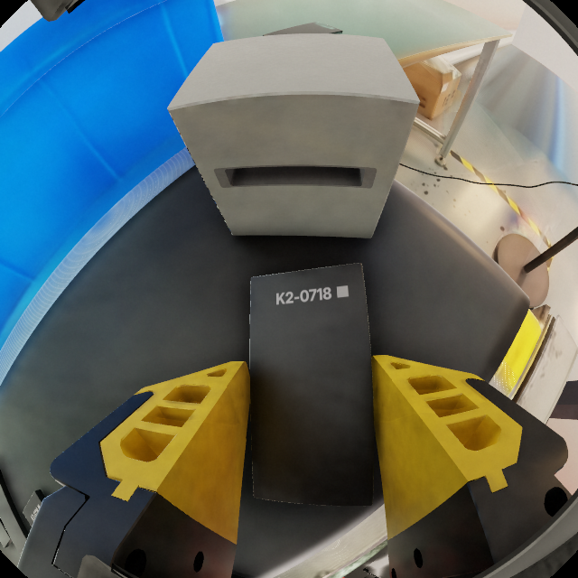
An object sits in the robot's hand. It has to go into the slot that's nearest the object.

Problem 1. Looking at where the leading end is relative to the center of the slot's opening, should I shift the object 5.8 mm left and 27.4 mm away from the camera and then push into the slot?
No. That move goes the wrong way. Tilt the object's back end 5° left, pivoting on its leading end. Roll it 13° clockwise, as seen from its back end. Shift the object 5.8 mm left and 27.4 mm toward the camera. Then guide it straight in.
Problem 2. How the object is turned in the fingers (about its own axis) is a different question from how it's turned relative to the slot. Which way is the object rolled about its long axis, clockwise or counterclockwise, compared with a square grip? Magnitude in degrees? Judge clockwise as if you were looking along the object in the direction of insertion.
Counterclockwise, 13°
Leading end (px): [305, 272]
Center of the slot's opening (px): [294, 175]
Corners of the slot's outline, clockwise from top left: [224, 169], [365, 168], [361, 186], [230, 186]
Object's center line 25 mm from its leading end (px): [308, 336]
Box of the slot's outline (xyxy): [224, 168, 365, 186]
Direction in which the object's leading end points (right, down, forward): [-0.02, -0.95, 0.31]
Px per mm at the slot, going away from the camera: 1.9
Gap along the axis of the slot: 24.7 mm
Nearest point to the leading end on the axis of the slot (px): [289, 237]
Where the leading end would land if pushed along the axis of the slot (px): [307, 219]
